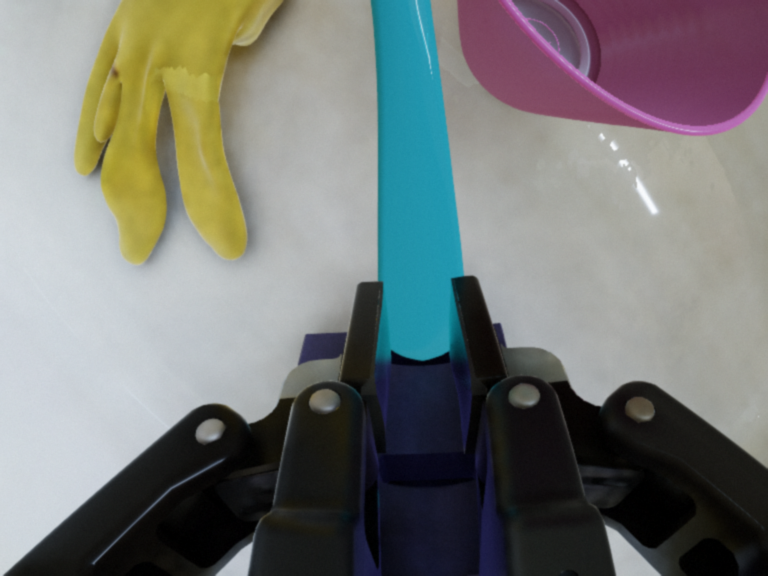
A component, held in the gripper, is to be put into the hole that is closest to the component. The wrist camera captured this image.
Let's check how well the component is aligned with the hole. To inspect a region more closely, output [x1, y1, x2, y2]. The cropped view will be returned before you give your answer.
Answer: [190, 40, 570, 420]
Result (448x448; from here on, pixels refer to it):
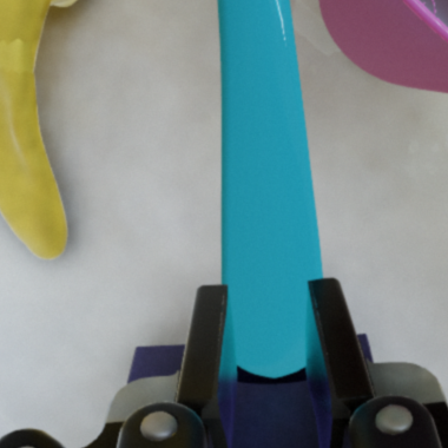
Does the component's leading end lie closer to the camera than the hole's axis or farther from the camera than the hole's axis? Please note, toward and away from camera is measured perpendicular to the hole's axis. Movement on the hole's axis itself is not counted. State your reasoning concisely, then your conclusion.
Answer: Leading end at (274, 371), hole at (278, 369)
Gap along the axis ≈ 2.5 mm
Pushed straight in, it lands at (275, 378)
Its miss has a component of 8.1 px closer to the camera
Scale that way ≈ 3.01 px/mm
Offset = 8.1 / 3.01 = 2.7 mm
So: Closer
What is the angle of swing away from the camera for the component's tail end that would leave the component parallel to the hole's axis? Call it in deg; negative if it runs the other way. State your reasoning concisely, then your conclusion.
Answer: If it were straight, the component would be seen about 40° from end-on
It's seen about 45° from end-on
Its tail end leans 45 - 40 = 5° farther from the camera, so its leading end points closer to the camera
So: -5
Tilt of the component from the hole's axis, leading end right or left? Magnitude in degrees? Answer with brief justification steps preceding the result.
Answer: Leading end at (274, 371)
50 mm back along its center line: (265, 178)
If it were straight, that would be at (260, 188)
The difference has a component of 5.9 px right
At about 5.49 px/mm, that's 5.9 / 5.49 = 1.1 mm
Its tail end leans asin(1.1 / 50) = 1° that way, so its leading end points left
So: Left, 1°
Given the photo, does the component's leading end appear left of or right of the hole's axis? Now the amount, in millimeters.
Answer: Left, 1.0 mm
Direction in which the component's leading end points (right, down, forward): [0.09, 0.82, 0.57]
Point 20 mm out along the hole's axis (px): (275, 312)
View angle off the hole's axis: 40°
